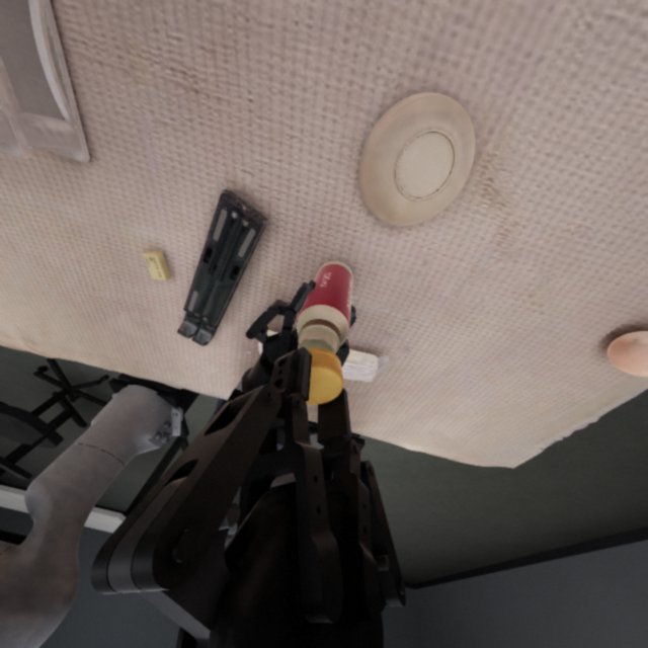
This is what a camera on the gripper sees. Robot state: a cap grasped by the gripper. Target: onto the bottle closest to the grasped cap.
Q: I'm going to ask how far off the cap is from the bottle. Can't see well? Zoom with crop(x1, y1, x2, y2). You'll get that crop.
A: crop(260, 300, 370, 410)
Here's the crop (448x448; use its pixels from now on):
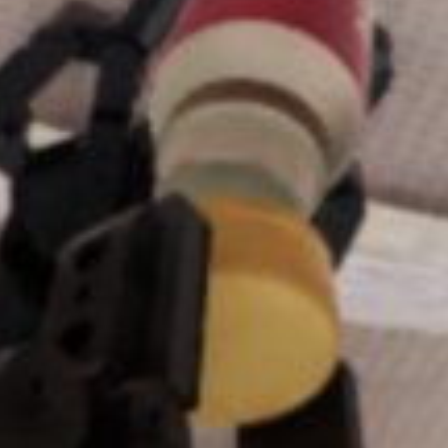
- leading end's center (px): [223, 278]
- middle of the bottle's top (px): [230, 216]
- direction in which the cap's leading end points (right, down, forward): [-0.06, -0.56, 0.83]
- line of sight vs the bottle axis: 43°
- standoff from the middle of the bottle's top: 25.3 mm
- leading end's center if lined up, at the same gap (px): [208, 306]
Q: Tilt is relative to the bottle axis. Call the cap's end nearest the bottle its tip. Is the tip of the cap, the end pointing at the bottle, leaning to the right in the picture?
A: No
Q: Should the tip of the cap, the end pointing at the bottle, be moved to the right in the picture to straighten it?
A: Yes
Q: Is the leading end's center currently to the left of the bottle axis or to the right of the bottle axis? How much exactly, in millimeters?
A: 1.5 mm right
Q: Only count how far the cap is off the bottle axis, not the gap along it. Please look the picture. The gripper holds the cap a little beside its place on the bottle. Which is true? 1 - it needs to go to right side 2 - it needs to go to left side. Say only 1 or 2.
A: 2
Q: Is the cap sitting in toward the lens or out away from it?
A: in
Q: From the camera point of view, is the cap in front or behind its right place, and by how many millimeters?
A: In front, 8.1 mm
